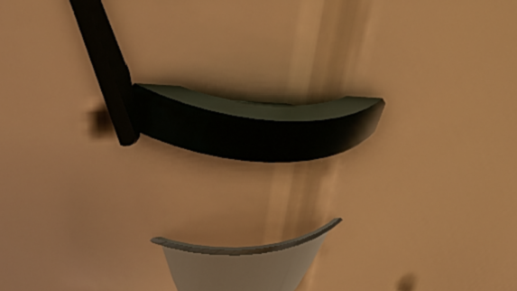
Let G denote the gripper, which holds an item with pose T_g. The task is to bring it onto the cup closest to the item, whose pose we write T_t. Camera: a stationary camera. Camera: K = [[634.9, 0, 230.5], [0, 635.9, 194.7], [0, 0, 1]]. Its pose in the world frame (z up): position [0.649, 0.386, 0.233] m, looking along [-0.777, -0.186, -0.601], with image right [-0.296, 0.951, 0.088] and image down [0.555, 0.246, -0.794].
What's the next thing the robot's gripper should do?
Swing the item's upper end 8 degrees to the left and 4 degrees further from the camera, pivoting on its lower end. Move the item 1.1 mm to the right and 0.5 mm further from the camera. Then guide it straight on.
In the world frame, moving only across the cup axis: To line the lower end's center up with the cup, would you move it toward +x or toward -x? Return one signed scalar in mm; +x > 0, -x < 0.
-0.8
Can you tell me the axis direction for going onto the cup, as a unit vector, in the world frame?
[0.00, 0.00, -1.00]
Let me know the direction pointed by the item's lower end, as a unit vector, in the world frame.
[-0.03, -0.15, -0.99]
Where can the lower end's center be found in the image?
[222, 51]
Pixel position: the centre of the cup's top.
[218, 152]
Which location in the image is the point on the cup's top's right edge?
[362, 165]
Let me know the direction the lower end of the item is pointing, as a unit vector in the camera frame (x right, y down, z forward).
[-0.22, 0.73, 0.64]
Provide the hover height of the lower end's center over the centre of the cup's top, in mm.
28.8 mm
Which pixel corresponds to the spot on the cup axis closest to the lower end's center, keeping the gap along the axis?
[227, 50]
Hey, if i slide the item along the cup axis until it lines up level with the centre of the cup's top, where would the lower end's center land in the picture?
[213, 153]
